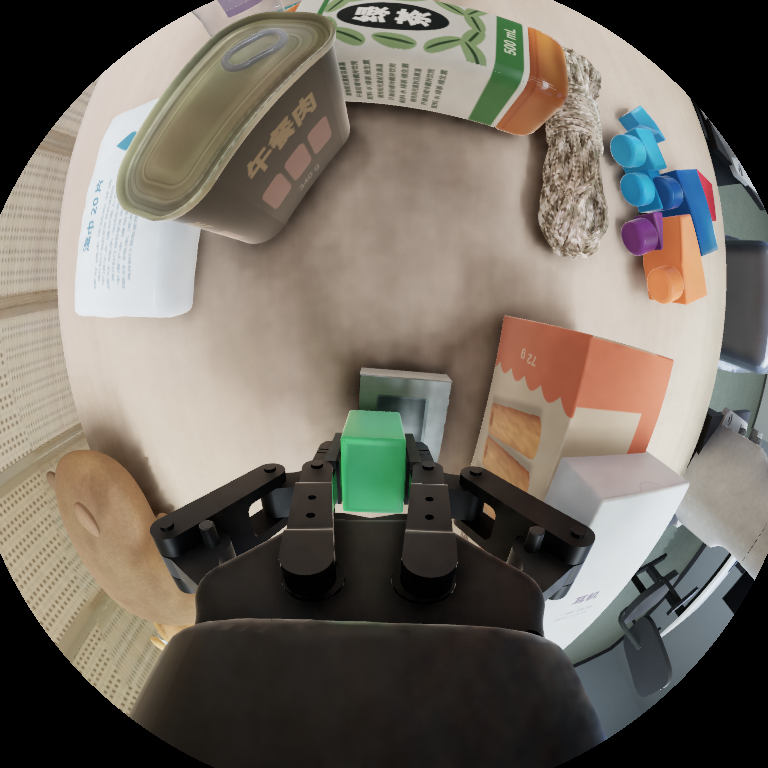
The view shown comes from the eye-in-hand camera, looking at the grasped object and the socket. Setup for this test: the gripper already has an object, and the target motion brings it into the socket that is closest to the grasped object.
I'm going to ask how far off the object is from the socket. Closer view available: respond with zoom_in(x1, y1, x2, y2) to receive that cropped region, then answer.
zoom_in(300, 380, 460, 540)
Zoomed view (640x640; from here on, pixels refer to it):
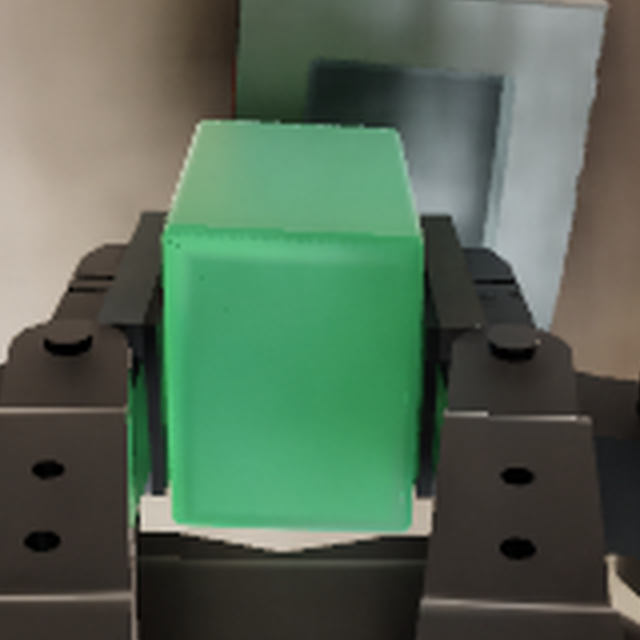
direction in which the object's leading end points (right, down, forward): [-0.02, -0.21, 0.98]
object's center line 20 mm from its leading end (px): (296, 315)
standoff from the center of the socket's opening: 0.46 cm

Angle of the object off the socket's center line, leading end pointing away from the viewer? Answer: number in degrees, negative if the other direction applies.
5

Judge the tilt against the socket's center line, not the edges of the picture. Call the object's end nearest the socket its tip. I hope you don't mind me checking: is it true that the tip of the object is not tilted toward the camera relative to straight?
Yes
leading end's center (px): (298, 252)
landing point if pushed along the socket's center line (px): (298, 236)
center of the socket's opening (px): (402, 198)

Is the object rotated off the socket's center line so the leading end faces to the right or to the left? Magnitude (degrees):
left, 1°
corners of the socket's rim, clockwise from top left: (309, 57), (523, 73), (484, 322), (289, 310)

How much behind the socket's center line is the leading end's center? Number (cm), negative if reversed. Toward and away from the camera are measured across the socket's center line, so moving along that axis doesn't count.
0.55

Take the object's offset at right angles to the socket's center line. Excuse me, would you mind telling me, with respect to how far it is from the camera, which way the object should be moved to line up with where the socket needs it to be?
Nearer the camera

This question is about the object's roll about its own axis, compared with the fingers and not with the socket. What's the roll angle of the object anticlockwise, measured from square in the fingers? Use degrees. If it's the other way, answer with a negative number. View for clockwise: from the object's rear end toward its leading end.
-1
